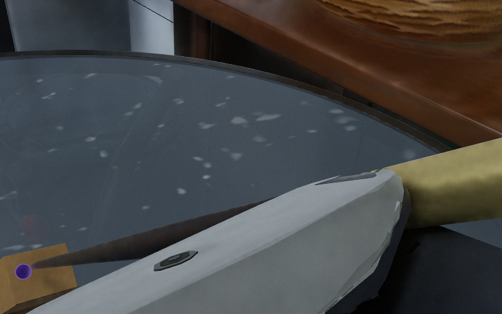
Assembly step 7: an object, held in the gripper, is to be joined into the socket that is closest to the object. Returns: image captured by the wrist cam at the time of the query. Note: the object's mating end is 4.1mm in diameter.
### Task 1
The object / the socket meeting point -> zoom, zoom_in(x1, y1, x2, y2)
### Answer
zoom_in(0, 210, 100, 310)
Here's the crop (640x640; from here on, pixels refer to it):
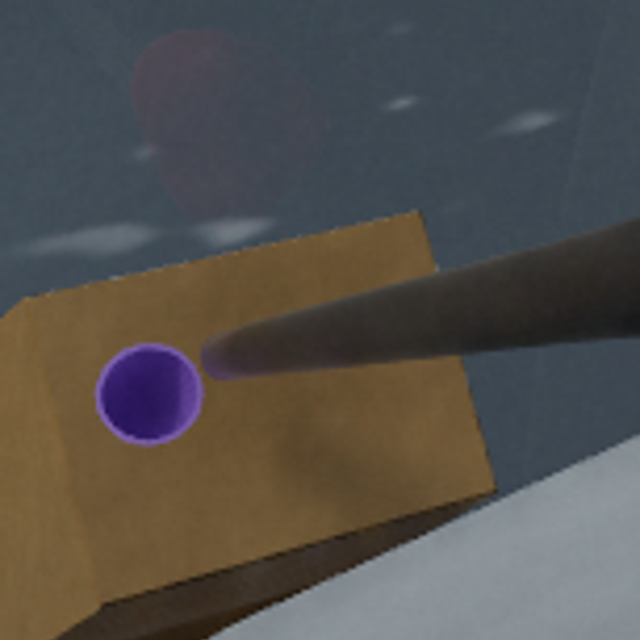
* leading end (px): (223, 355)
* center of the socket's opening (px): (149, 394)
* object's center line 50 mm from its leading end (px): (427, 317)
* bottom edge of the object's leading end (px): (216, 380)
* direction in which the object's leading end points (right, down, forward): [-0.59, 0.22, 0.78]
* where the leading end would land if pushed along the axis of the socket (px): (191, 379)
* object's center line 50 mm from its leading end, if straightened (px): (495, 152)
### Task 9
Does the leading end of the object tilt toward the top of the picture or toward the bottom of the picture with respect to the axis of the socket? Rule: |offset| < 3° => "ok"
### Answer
up
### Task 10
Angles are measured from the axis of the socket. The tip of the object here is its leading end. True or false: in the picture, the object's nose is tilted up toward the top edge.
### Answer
True
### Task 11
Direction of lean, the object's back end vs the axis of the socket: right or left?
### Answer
left
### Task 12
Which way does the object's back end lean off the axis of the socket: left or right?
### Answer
left
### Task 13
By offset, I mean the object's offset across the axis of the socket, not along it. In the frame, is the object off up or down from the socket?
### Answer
up
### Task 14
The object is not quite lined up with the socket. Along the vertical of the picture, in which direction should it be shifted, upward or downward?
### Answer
Downward
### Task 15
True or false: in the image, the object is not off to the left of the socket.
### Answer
True
